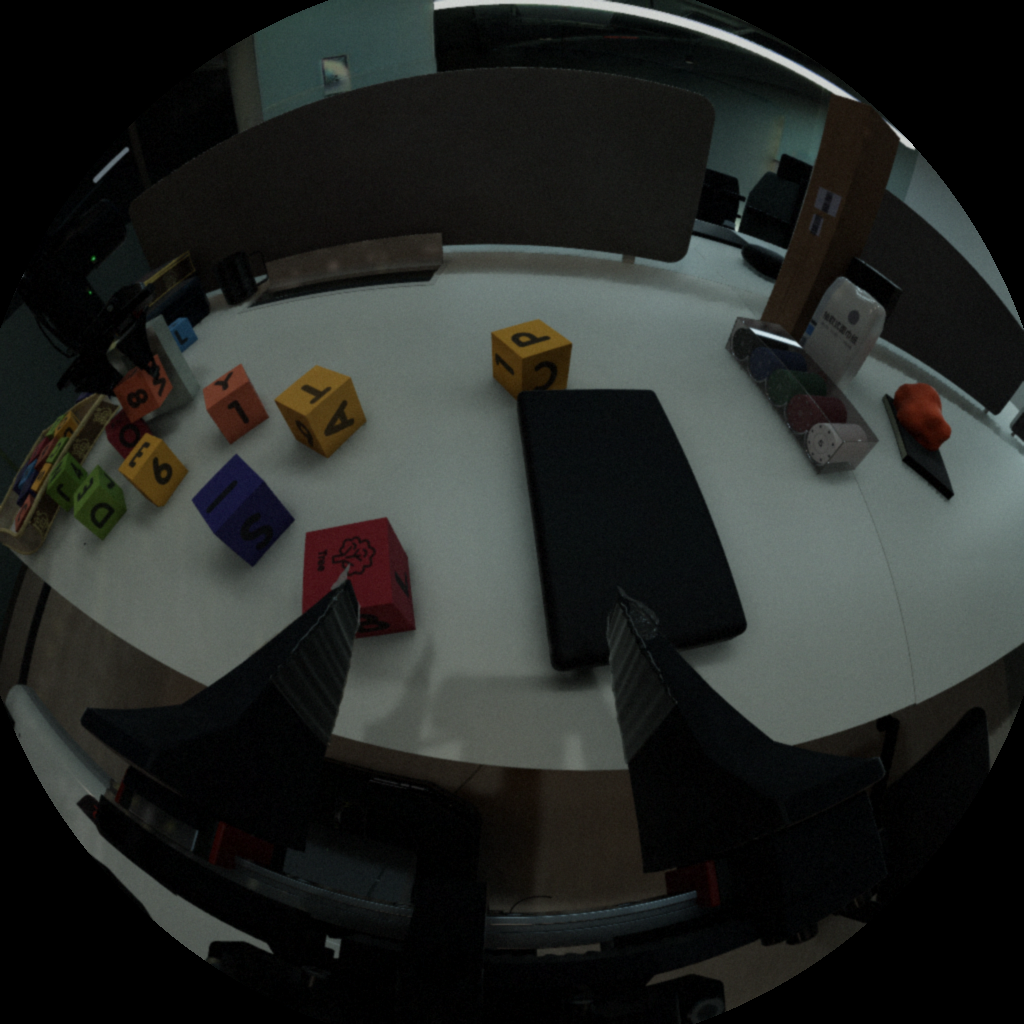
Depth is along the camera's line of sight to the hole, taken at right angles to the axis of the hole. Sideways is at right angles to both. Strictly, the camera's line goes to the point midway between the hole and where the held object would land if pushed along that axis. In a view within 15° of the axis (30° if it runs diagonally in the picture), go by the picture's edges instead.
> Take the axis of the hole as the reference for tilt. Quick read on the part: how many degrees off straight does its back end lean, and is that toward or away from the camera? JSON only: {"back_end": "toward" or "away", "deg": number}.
{"back_end": "toward", "deg": 11}

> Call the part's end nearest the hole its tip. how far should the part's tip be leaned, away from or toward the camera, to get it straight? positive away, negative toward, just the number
-11°

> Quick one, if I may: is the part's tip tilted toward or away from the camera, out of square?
Away

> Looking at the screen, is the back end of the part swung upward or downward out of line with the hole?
upward

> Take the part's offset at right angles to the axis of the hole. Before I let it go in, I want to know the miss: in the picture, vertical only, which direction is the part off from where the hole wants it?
Down

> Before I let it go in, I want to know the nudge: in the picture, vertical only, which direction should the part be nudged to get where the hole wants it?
Up

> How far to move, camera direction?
8.6 mm away from the camera.
